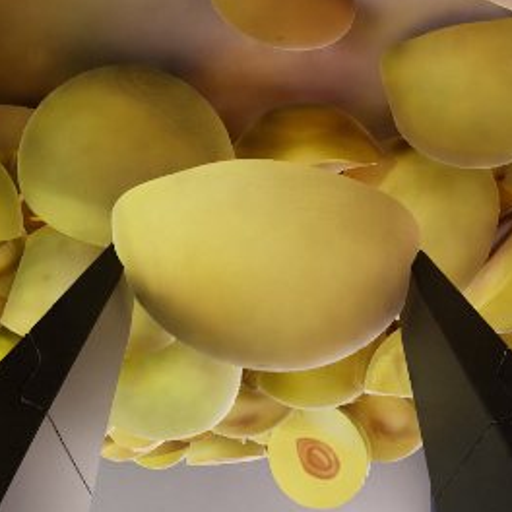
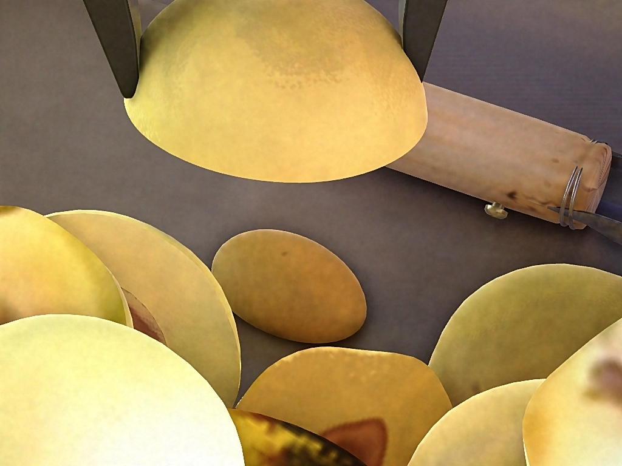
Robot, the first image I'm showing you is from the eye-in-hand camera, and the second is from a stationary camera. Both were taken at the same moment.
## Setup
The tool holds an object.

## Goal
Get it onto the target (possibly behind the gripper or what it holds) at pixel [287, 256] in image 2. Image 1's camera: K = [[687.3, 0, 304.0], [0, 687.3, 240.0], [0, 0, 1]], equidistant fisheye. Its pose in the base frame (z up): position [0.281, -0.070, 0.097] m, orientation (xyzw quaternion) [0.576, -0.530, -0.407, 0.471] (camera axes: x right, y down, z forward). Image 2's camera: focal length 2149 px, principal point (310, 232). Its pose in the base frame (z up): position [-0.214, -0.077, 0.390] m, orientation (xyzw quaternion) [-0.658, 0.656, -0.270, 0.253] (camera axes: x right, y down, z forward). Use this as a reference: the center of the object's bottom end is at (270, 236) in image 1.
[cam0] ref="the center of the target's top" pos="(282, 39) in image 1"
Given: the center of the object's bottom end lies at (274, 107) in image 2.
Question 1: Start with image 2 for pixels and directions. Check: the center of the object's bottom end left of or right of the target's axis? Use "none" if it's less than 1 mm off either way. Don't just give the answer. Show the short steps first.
Leading end at (274, 107), target at (287, 256)
Gap along the axis ≈ 48.8 mm
Pushed straight on, it lands at (271, 256)
Its miss has a component of 15.6 px left
Scale that way ≈ 4.18 px/mm
Offset = 15.6 / 4.18 = 3.7 mm
Answer: left

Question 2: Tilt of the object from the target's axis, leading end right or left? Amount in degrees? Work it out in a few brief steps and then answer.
Leading end at (274, 107)
20 mm back along its center line: (272, 29)
If it were straight, that would be at (275, 39)
The difference has a component of 2.7 px left
At about 4.62 px/mm, that's 2.7 / 4.62 = 0.6 mm
Its rear end leans asin(0.6 / 20) = 2° that way, so its leading end points right
Answer: 2° right

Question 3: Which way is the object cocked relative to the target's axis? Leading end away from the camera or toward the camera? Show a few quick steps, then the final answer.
If it were straight, the object would be seen about 47° from end-on
It's seen about 58° from end-on
Its rear end leans 58 - 47 = 11° away from the camera, so its leading end points toward the camera
Answer: toward
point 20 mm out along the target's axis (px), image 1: (284, 114)
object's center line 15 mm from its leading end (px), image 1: (270, 300)
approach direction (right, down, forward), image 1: [-0.03, -0.97, 0.23]
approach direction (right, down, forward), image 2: [-0.02, 0.69, 0.73]
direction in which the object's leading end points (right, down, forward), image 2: [0.00, 0.82, 0.58]
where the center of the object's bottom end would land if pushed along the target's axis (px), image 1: (267, 39)

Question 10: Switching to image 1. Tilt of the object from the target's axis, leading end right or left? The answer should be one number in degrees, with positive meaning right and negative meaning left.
1
